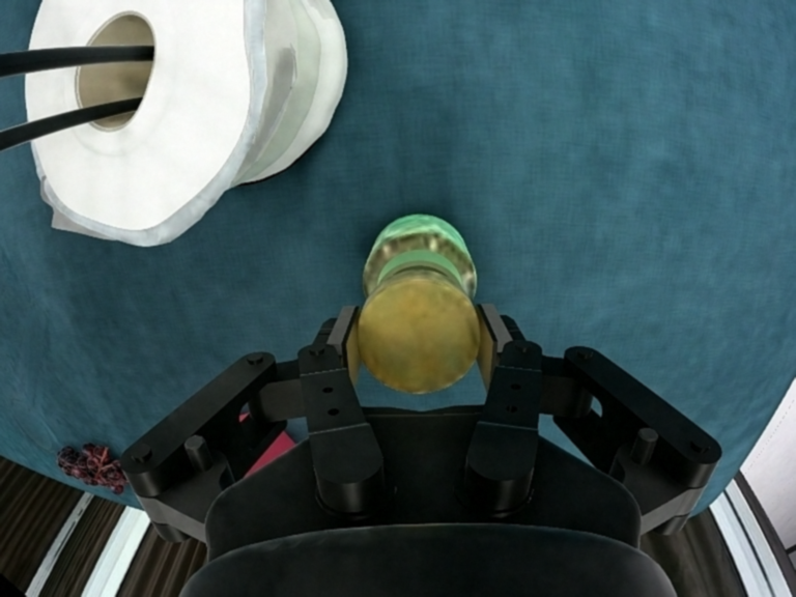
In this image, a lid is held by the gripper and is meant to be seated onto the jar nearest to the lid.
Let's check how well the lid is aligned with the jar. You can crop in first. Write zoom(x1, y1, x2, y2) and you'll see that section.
zoom(310, 190, 560, 440)
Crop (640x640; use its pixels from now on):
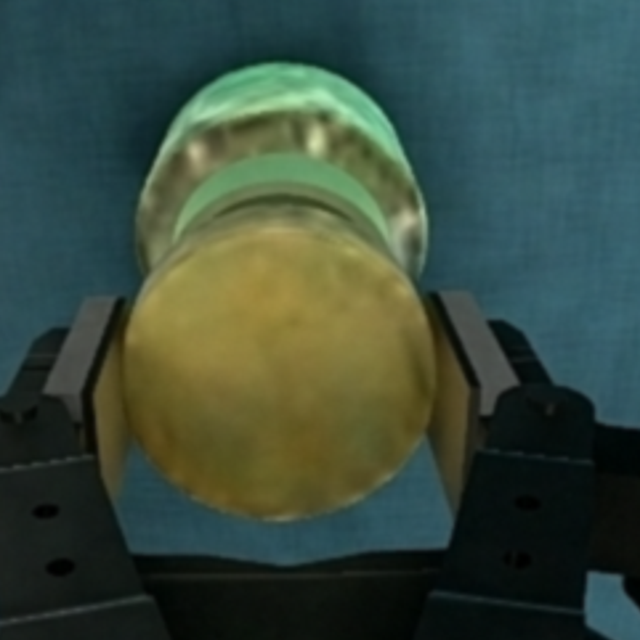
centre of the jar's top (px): [281, 286]
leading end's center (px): [277, 347]
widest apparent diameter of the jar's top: 231 px
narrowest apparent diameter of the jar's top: 200 px
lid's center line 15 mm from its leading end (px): [278, 386]
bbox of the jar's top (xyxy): [166, 180, 396, 382]
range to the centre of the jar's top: 18.7 cm
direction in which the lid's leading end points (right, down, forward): [0.04, -0.31, 0.95]
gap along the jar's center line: 26.5 mm
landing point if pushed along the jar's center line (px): [278, 269]

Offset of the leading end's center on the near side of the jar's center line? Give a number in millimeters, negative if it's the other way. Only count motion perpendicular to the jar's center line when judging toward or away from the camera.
3.5

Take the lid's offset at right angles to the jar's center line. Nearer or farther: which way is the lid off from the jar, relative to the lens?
Nearer

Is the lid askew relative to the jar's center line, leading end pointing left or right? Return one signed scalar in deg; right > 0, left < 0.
-1

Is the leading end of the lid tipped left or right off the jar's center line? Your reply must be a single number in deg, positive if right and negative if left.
-1

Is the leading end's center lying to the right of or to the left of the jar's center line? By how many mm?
left, 0.4 mm

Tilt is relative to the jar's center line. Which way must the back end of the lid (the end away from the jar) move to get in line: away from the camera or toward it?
Away from the camera
